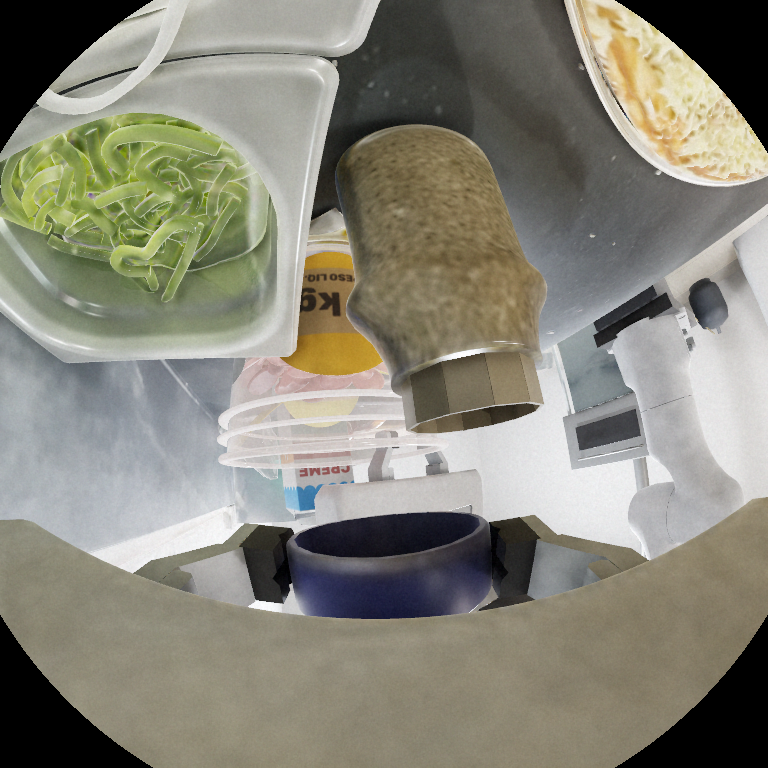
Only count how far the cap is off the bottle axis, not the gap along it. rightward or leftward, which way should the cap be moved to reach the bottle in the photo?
rightward
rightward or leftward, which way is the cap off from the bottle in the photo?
leftward
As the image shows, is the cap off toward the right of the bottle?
No
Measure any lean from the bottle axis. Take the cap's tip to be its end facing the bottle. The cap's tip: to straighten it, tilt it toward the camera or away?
Away, by 2°.
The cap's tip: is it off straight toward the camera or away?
Toward, by 2°.
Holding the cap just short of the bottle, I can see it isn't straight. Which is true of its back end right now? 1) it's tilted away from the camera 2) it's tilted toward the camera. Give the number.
1
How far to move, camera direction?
23.0 mm away from the camera.
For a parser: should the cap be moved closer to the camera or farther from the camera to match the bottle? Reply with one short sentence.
It should be moved farther from the camera.
